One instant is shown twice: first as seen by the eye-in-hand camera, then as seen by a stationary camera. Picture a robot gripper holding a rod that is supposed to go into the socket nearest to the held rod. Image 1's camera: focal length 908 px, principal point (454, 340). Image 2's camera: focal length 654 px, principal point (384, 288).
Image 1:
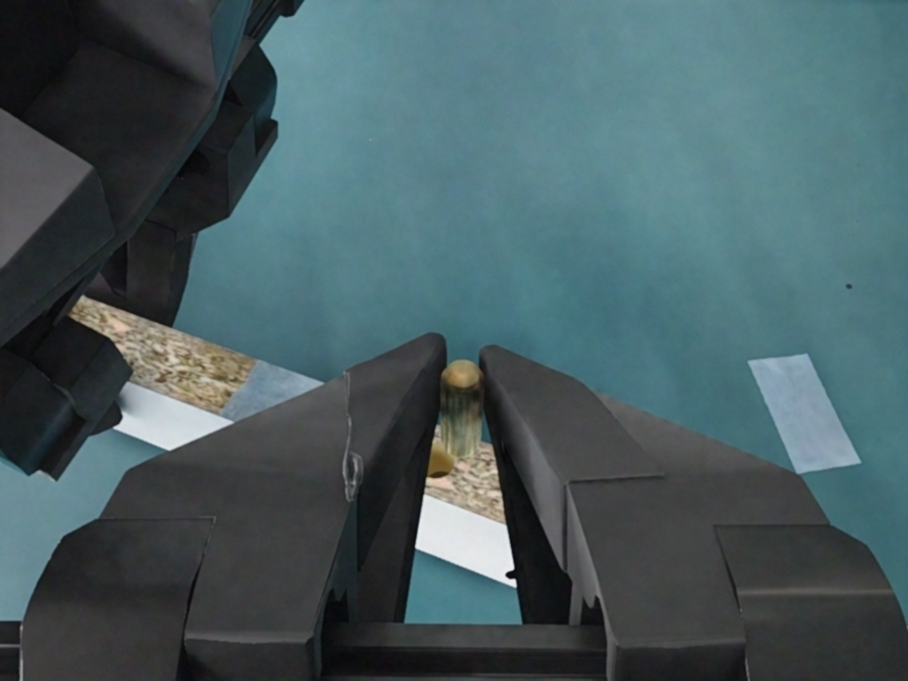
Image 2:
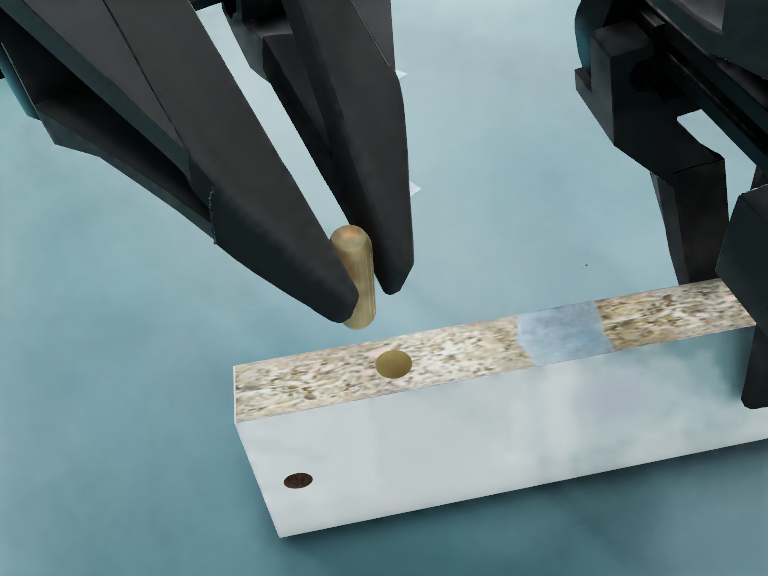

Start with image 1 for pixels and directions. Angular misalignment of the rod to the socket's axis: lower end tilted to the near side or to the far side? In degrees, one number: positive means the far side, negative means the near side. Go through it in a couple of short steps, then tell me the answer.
If it were straight, the rod would be seen about 22° from end-on
It's seen about 30° from end-on
Its top leans 30 - 22 = 8° to the far side, so its lower end points to the near side
Answer: -8
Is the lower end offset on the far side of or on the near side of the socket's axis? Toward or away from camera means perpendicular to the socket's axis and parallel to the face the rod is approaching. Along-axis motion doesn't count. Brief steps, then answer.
Image 1: lower end at (460, 445), socket at (435, 461)
Image 2: lower end at (357, 317), socket at (393, 364)
Let g be the gap along the axis, d the offset away from image 1's camera, and s the offset to the right in image 1
s ≈ 5.5 mm
In image 1 it looks 2.0 mm out along the axis: 0.36 g + 0.93 d - 0.04 s = 2.0
In image 2 it looks 9.7 mm out along the axis: 0.63 g - 0.6 d - 0.5 s = 9.7
Solving: g = 16.1 mm, d = -3.8 mm
Answer: near side
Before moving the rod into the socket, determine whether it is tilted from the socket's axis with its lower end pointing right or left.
left
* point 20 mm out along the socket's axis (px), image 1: (428, 424)
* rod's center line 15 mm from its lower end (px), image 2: (352, 272)
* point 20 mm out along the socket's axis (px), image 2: (389, 300)
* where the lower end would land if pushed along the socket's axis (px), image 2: (363, 368)
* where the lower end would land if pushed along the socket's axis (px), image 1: (464, 473)
